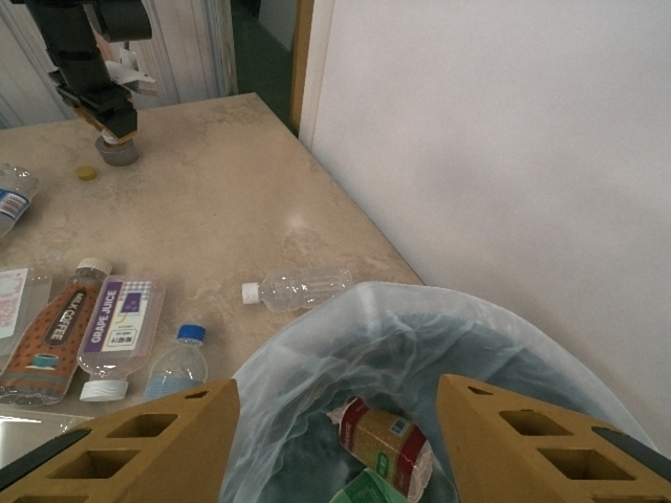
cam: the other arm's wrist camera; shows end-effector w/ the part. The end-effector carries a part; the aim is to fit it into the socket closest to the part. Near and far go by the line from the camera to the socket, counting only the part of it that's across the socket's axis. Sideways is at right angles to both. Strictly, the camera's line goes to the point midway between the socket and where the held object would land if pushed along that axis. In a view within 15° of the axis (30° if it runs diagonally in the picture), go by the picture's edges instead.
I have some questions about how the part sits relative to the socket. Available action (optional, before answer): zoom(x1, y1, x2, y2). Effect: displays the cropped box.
zoom(70, 110, 180, 220)
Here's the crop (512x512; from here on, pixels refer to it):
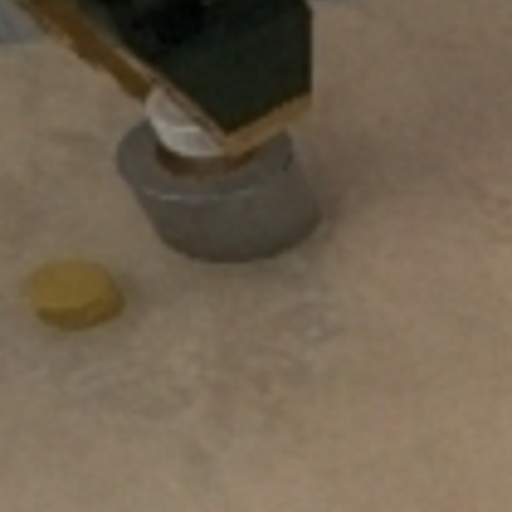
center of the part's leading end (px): [206, 130]
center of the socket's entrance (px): [205, 150]
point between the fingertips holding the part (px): [203, 126]
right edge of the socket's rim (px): [254, 141]
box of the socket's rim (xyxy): [154, 123, 255, 178]
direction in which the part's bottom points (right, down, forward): [-0.24, 0.49, 0.84]
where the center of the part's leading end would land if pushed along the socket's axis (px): [216, 149]
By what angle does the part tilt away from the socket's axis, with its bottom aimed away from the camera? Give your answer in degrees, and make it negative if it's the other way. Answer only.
4
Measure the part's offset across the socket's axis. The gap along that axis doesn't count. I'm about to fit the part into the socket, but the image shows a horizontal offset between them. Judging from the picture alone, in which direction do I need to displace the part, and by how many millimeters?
Left, 4 mm.
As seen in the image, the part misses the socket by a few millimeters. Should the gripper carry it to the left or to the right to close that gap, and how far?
To the left, 4 mm
